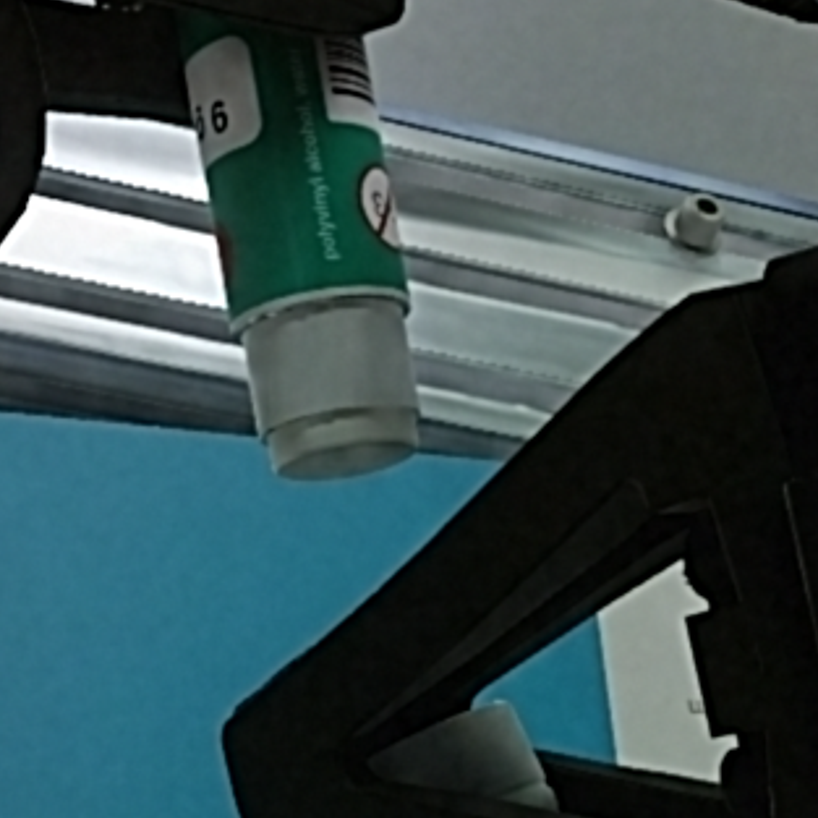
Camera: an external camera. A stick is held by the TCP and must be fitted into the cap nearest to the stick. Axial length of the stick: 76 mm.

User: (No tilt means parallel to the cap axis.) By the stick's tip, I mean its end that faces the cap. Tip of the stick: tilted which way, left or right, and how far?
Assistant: 15° to the left

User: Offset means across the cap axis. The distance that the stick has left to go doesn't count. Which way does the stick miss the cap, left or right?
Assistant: right

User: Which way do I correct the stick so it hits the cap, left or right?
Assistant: left

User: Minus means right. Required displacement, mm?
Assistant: 5.1 mm
